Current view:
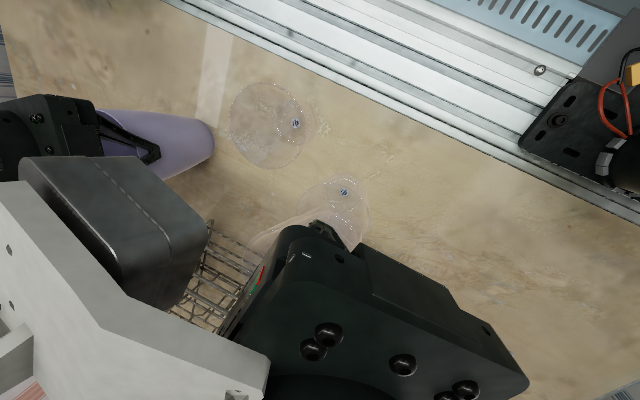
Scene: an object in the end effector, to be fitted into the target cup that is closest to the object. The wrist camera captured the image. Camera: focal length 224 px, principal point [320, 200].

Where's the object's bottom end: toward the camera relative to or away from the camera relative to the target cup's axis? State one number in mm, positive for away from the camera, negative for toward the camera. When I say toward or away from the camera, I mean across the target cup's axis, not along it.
+7
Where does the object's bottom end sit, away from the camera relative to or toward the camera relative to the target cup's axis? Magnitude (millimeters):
away, 7 mm
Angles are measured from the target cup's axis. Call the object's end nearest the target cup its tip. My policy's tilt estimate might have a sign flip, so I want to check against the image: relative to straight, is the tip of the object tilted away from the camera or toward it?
The tip is tilted away from the camera.
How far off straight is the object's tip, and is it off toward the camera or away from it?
3°, away from the camera
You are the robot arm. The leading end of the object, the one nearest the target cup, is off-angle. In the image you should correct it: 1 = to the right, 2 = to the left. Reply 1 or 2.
2
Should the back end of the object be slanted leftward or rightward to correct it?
It should be slanted rightward.
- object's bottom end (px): [333, 233]
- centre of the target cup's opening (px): [331, 220]
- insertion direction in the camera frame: [0.25, -0.37, 0.89]
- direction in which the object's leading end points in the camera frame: [0.38, -0.26, 0.89]
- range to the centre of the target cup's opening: 24.1 cm
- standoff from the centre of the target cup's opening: 12 mm
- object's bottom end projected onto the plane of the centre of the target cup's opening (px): [335, 228]
